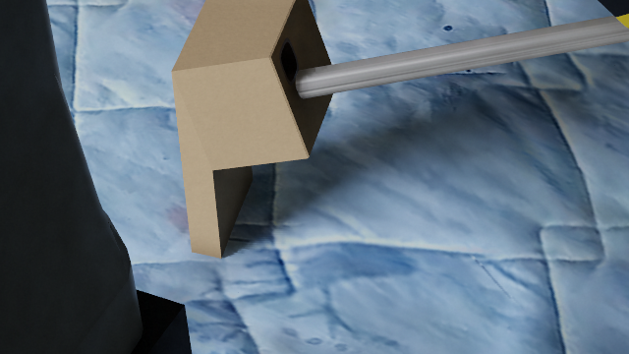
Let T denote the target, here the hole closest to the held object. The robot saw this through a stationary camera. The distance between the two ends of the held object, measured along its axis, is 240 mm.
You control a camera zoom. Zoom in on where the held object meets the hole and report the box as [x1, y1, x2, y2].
[270, 20, 420, 170]
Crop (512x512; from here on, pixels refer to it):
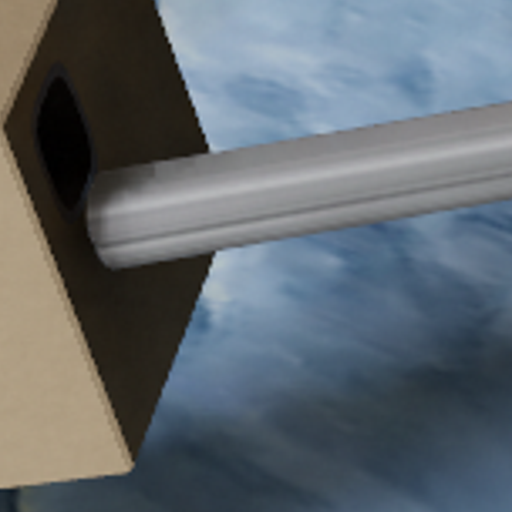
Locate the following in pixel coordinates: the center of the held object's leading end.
(98,222)
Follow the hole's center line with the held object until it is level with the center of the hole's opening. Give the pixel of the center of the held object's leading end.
(82,224)
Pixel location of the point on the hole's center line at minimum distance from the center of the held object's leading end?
(80,140)
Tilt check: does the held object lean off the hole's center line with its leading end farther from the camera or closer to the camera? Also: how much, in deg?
2 degrees closer
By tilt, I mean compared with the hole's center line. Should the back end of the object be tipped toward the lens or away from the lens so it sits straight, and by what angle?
Toward the lens, 2°
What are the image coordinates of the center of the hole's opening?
(64,143)
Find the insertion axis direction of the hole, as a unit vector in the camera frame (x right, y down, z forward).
[-0.92, 0.11, 0.37]
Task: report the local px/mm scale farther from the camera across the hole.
4.4
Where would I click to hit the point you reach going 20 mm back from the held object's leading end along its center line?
(322,183)
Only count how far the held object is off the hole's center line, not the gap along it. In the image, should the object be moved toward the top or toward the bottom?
Top
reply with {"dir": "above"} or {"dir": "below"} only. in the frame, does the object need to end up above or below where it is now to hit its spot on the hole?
{"dir": "above"}
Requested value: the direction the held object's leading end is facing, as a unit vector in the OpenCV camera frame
[-0.93, 0.15, 0.33]
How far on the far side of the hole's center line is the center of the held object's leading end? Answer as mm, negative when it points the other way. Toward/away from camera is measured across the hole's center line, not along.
1.5
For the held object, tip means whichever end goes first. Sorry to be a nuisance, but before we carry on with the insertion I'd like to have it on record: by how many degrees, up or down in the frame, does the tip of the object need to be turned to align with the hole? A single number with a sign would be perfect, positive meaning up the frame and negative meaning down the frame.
+2°
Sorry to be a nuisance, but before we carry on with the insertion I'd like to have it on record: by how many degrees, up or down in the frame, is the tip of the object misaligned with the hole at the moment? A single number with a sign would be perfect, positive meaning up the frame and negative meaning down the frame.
-2°
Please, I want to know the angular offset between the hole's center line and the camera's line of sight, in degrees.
68
